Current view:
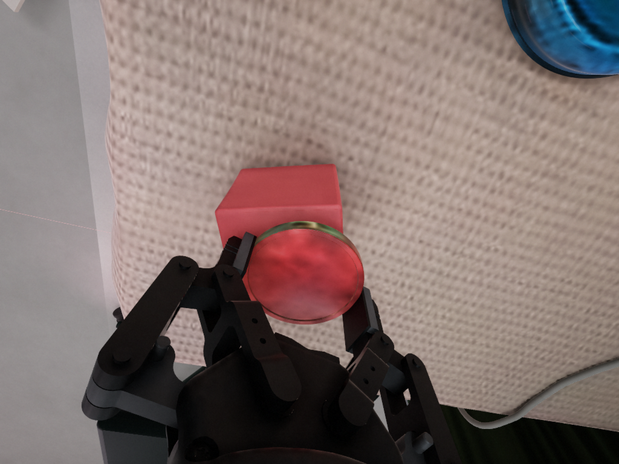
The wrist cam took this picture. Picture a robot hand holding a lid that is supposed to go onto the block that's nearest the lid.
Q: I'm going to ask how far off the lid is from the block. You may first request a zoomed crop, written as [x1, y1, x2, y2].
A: [170, 140, 490, 460]
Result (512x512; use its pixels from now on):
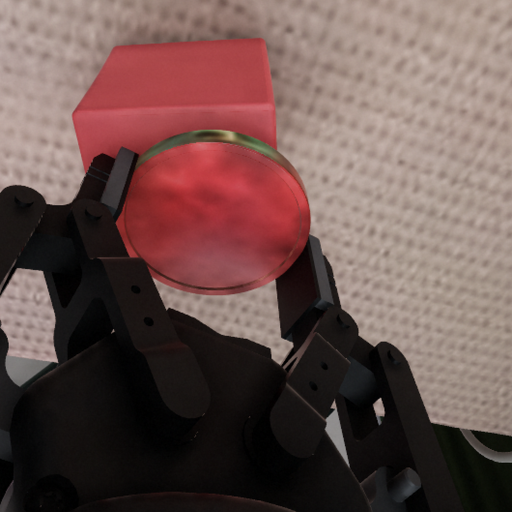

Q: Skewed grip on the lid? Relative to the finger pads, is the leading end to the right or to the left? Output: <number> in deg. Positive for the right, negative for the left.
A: 0

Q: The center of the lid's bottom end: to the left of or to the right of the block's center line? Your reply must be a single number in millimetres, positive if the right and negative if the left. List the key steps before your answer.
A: Leading end at (213, 211), block at (183, 195)
Gap along the axis ≈ 2.3 mm
Pushed straight on, it lands at (213, 208)
Its miss has a component of 31.7 px to the right
Scale that way ≈ 2.66 px/mm
Offset = 31.7 / 2.66 = 11.9 mm
Final answer: 11.9

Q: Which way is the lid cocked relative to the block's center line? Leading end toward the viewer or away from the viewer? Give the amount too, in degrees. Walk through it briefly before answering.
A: If it were straight, the lid would be seen about 37° from end-on
It's seen about 38° from end-on
Its tail end leans 38 - 37 = 1° away from the viewer, so its leading end points toward the viewer
Final answer: 1° toward

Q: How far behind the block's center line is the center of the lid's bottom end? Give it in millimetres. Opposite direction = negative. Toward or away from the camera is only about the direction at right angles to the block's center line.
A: 4.6

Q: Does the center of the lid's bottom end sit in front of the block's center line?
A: no

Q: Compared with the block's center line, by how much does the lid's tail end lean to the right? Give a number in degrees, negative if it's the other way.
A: -1

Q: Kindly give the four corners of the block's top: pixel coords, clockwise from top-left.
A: (69, 112), (276, 101), (279, 265), (106, 271)

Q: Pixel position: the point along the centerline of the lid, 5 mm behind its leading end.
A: (212, 220)

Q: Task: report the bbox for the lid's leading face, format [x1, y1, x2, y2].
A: [119, 129, 307, 280]

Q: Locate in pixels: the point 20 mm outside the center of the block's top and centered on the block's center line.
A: (178, 229)

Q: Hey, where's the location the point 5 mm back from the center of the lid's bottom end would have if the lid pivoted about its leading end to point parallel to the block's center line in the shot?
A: (213, 220)
